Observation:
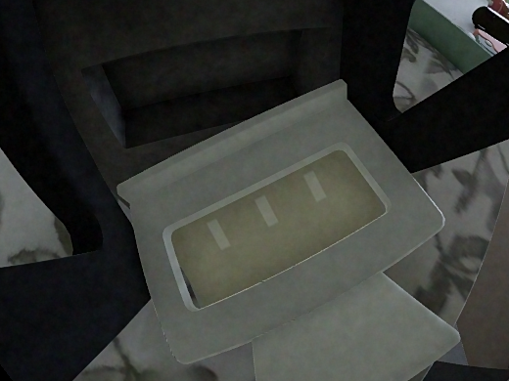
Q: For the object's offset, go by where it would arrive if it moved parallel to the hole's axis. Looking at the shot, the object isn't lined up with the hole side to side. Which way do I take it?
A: Left
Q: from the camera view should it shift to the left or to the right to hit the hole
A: to the left
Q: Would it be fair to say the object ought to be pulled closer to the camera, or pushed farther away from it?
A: pulled
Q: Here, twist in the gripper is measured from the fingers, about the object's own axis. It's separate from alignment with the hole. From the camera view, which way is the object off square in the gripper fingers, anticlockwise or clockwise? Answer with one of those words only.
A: anticlockwise
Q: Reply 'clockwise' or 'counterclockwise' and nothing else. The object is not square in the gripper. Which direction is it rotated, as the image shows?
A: counterclockwise
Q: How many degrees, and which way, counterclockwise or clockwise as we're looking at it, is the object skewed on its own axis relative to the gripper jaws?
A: 12 degrees counterclockwise
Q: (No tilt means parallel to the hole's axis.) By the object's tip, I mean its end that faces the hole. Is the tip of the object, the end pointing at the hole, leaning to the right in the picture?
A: No
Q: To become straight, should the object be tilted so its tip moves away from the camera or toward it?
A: It should be tilted so its tip moves toward the camera.
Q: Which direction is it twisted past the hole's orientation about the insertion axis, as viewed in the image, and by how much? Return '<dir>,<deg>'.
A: counterclockwise,14
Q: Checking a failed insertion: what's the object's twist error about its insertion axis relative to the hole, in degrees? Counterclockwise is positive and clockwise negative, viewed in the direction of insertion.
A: 14°
